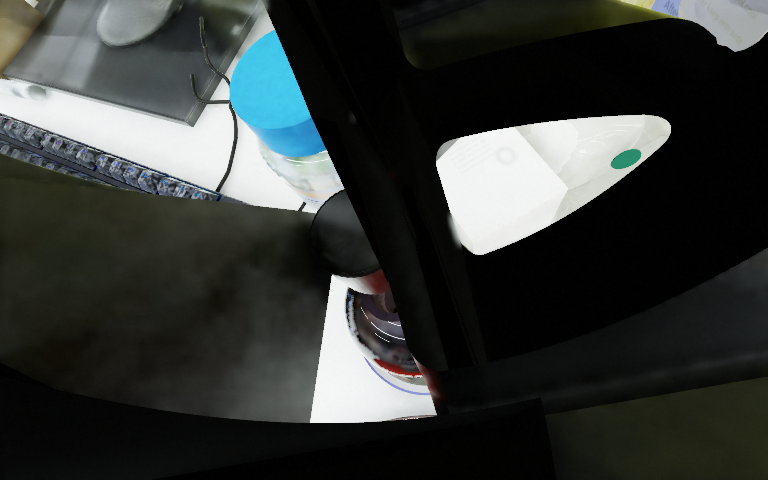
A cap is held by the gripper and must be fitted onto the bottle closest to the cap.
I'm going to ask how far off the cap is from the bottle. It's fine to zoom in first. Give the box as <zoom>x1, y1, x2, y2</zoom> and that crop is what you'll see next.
<zoom>280, 180, 470, 370</zoom>
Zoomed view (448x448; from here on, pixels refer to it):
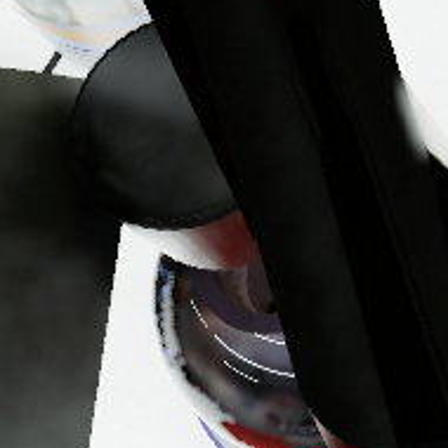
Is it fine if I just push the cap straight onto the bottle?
Not yet. Swing the cap's back end 2 deg down in the image, pivoting on its leading end. Move the cap 3 mm right and 9 mm down in the image. Then guide it straight on.
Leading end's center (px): (227, 170)
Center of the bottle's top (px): (267, 253)
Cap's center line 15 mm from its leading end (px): (193, 128)
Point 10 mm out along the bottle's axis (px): (251, 238)
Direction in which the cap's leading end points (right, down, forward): [0.24, 0.35, 0.90]
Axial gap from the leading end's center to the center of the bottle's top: 10 mm
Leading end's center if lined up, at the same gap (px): (251, 237)
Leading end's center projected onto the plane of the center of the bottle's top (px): (244, 191)
